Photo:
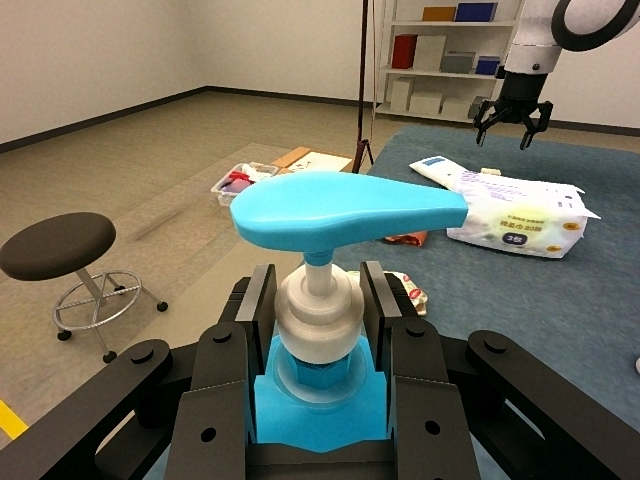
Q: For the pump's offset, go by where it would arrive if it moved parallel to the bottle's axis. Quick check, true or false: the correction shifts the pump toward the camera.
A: True
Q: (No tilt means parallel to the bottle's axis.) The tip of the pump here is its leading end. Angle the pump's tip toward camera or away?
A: toward
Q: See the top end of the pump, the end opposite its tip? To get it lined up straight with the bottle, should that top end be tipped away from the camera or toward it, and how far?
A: Away from the camera, 7 degrees.
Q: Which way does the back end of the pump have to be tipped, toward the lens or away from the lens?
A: Away from the lens
